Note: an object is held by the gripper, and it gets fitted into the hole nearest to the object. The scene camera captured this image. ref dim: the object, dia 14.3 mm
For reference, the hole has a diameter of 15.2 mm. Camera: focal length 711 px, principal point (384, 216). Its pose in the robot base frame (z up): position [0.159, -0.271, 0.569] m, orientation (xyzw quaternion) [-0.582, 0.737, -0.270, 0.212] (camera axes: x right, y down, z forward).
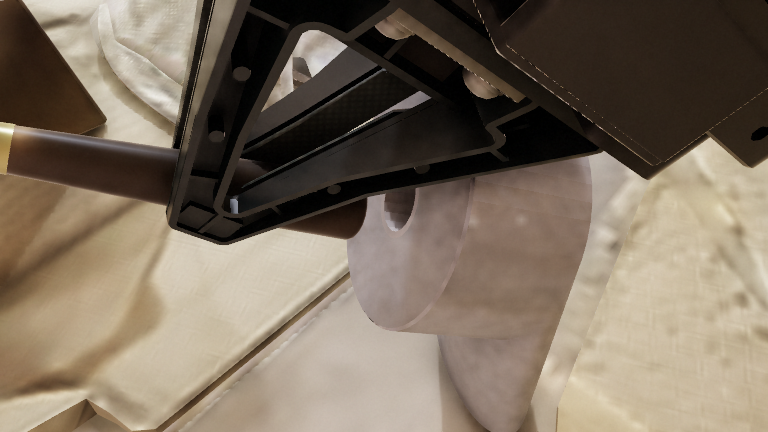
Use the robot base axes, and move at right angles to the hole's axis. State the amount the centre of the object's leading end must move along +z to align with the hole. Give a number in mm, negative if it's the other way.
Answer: +4.9

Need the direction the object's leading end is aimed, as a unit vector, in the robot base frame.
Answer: [-0.05, -0.90, -0.43]

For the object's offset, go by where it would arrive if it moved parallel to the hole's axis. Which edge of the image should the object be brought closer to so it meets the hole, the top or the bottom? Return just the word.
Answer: top

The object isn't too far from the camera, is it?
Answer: Yes, it is.

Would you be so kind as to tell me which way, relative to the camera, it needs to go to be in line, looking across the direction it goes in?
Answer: Toward the camera

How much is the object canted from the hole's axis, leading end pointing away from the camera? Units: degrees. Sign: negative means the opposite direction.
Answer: +0.1

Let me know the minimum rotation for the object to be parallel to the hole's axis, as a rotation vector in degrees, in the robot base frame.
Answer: [-1, 0, 0]

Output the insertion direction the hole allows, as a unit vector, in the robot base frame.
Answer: [-0.04, -0.91, -0.42]
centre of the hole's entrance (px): (399, 198)
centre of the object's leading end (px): (356, 209)
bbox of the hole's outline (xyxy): [384, 165, 415, 230]
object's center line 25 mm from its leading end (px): (250, 191)
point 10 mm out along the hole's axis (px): (359, 191)
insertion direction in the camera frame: [0.89, 0.14, 0.43]
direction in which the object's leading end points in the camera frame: [0.89, 0.15, 0.43]
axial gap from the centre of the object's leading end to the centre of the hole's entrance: 8.5 mm
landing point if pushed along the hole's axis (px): (389, 215)
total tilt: 0.7°
